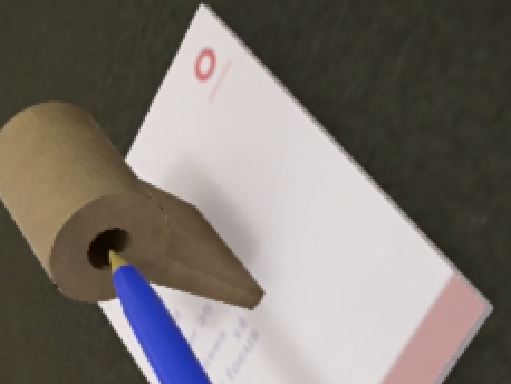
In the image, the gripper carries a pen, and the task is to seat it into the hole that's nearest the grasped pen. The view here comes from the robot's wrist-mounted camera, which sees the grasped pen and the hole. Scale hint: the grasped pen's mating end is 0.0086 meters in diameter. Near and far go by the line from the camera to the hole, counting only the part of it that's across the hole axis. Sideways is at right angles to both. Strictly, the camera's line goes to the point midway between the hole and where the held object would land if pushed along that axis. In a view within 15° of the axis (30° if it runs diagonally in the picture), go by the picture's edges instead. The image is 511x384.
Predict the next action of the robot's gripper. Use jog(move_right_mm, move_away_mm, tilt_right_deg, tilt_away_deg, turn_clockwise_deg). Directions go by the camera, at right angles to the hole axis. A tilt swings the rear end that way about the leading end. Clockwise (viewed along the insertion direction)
jog(0.2, -0.2, 3, 5, 0)
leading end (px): (111, 252)
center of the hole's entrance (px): (110, 249)
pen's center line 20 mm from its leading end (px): (138, 301)
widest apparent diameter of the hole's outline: 49 px
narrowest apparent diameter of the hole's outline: 37 px
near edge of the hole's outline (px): (99, 233)
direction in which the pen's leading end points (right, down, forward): [-0.30, -0.63, 0.72]
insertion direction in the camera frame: [-0.39, -0.65, 0.66]

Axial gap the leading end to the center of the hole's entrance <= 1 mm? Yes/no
yes
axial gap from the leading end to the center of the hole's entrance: 0.8 mm
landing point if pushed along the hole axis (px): (109, 250)
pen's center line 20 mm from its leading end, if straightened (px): (146, 303)
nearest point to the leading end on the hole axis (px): (111, 251)
